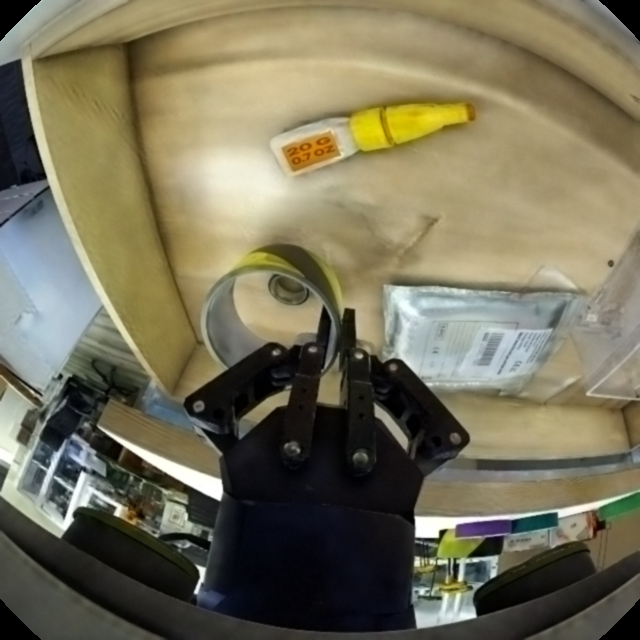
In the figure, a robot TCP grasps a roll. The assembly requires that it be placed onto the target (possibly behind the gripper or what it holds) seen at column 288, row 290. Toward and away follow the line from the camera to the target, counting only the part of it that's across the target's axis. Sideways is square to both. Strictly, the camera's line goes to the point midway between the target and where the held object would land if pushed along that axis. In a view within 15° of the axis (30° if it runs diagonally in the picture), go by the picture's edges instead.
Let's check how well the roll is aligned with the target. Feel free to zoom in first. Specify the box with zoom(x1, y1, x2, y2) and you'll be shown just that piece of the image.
zoom(170, 240, 350, 420)
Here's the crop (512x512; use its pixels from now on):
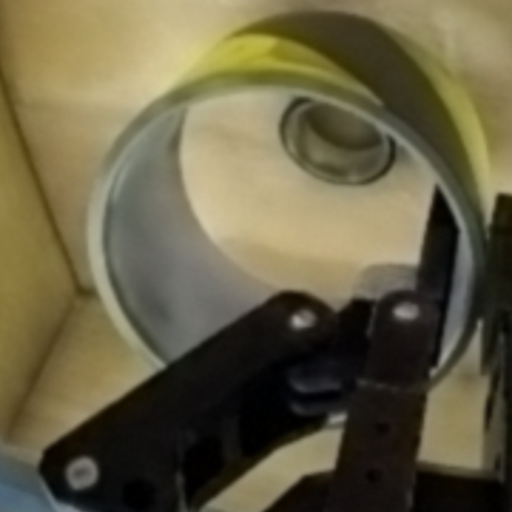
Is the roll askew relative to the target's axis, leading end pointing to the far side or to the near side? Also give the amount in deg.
Far side, 21.3 degrees
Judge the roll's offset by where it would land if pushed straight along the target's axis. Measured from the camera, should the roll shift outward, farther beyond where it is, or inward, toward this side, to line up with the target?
Outward
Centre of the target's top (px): [336, 142]
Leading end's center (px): [322, 172]
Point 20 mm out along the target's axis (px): [317, 191]
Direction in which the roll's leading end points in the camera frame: [0.07, -0.46, 0.89]
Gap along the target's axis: 19.6 mm
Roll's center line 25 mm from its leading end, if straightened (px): [294, 242]
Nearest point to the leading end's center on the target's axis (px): [317, 190]
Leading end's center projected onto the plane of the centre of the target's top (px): [341, 124]
